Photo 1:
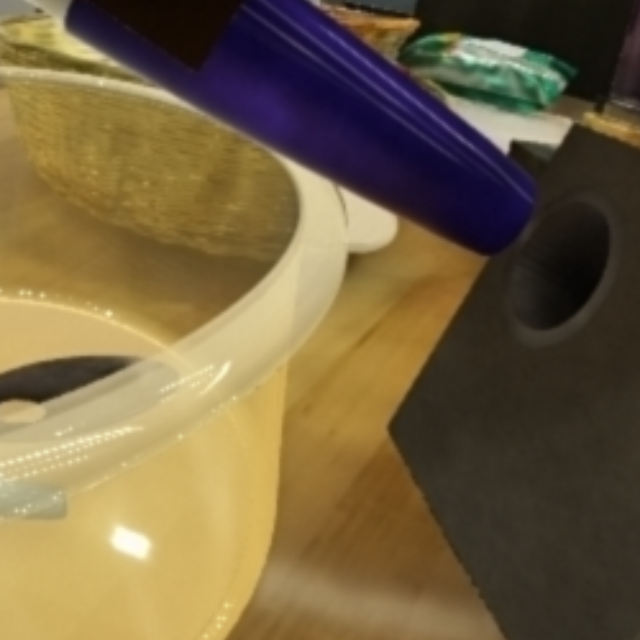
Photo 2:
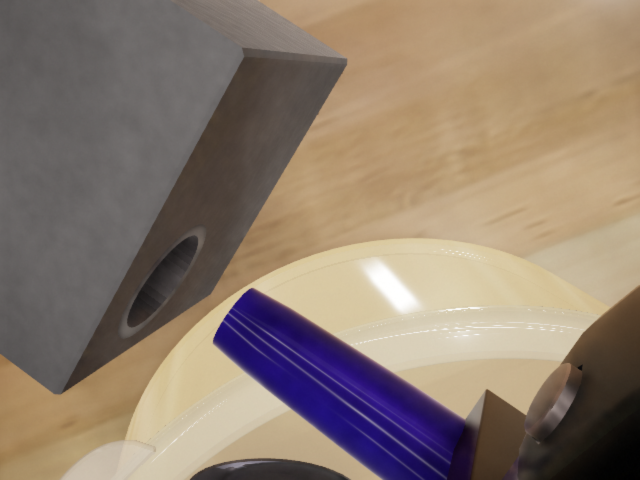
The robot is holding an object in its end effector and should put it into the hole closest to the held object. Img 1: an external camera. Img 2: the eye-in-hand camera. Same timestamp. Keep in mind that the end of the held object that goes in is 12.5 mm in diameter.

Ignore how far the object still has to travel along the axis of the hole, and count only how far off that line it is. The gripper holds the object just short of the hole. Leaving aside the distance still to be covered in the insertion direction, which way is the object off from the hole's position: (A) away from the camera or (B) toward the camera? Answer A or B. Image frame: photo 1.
B
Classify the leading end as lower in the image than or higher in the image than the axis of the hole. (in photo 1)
higher
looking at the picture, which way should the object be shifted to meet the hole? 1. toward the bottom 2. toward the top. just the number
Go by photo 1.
1
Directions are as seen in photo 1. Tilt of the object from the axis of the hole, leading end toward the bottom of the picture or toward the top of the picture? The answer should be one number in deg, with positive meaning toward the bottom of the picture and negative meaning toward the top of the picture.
+2
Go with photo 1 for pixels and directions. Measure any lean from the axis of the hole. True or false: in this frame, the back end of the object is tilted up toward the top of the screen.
True
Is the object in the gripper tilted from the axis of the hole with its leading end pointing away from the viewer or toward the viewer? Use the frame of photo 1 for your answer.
away
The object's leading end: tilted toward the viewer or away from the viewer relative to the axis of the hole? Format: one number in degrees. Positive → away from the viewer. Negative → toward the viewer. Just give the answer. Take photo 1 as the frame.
+2
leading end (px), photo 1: (501, 213)
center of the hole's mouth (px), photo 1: (557, 264)
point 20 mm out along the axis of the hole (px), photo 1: (414, 185)
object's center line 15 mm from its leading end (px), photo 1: (382, 137)
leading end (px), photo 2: (233, 316)
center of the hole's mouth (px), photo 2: (163, 281)
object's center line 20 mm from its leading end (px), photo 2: (355, 401)
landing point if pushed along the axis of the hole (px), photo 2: (166, 268)
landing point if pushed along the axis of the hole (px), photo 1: (580, 258)
